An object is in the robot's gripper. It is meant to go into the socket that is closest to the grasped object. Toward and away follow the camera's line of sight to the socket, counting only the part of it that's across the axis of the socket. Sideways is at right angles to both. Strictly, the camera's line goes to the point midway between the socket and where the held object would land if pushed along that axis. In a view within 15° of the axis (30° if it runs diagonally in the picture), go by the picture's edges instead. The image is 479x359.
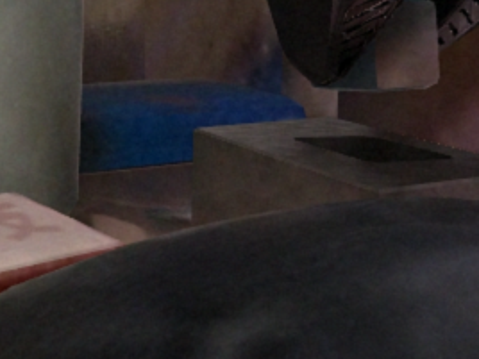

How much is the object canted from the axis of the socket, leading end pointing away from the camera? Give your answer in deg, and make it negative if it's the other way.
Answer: -4

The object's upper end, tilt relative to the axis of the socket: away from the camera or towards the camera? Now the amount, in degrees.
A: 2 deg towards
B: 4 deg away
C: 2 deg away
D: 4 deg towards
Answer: B

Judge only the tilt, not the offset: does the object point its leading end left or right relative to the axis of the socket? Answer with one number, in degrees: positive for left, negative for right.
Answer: -5

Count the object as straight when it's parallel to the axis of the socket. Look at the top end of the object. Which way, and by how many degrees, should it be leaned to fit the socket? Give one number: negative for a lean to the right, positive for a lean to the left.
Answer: -5°

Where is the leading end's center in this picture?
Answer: (372, 89)

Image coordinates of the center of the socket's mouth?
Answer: (369, 147)

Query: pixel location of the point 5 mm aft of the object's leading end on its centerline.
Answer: (370, 61)

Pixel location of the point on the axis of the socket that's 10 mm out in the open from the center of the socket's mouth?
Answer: (371, 93)

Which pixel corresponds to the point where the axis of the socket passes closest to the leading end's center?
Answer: (371, 89)

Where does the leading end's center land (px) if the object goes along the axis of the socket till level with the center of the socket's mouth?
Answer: (369, 147)
